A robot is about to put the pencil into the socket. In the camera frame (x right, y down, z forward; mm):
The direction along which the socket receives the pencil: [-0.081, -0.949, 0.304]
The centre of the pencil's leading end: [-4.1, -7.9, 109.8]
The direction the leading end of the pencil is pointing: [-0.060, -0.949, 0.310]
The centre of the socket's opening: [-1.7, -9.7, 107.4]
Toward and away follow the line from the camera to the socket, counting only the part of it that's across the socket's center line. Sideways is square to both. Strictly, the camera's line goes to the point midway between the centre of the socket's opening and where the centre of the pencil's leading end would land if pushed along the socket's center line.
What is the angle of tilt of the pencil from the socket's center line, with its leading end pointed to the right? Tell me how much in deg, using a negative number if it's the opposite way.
1
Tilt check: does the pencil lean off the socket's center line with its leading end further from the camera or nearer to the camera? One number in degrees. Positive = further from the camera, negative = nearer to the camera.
0
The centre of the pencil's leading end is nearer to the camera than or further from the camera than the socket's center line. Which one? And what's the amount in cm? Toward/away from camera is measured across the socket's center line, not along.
0.3 cm further
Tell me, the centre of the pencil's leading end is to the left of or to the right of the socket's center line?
Left
